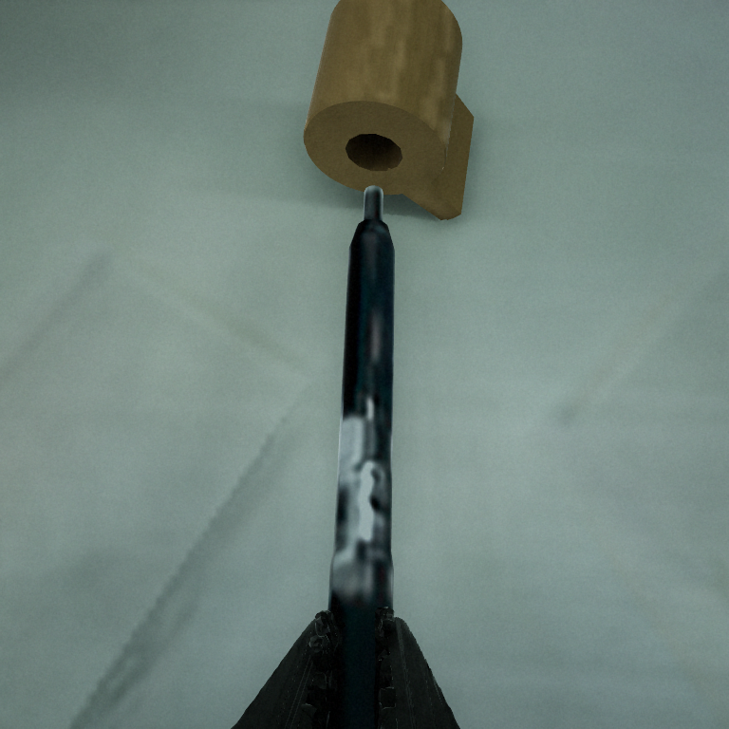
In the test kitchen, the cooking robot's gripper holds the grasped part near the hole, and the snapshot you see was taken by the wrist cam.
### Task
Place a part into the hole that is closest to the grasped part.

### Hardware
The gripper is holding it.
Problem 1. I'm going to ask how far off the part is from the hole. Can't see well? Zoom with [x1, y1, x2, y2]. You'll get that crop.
[260, 70, 500, 310]
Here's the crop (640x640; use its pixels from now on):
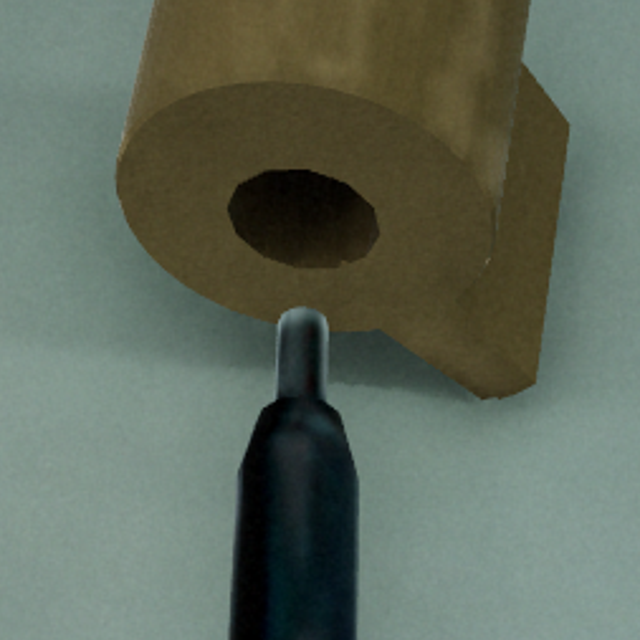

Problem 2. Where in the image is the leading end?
(302, 324)

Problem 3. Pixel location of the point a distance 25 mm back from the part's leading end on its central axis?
(295, 552)

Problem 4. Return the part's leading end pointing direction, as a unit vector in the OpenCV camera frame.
[0.03, -0.90, 0.43]

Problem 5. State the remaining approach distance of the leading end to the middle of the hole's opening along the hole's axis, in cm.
1.04 cm

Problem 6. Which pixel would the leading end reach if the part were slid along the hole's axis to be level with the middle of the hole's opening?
(320, 228)

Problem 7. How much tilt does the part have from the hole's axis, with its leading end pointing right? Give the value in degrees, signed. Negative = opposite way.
-7

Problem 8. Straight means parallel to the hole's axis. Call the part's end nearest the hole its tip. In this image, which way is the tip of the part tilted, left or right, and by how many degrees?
Left, 7 degrees

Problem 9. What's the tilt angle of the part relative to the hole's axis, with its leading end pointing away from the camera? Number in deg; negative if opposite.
10

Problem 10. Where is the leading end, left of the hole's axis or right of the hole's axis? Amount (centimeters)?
right, 0.17 cm

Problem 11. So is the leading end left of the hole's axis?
no

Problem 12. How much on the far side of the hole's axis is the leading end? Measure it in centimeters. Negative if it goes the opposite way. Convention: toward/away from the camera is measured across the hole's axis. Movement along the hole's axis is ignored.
0.05
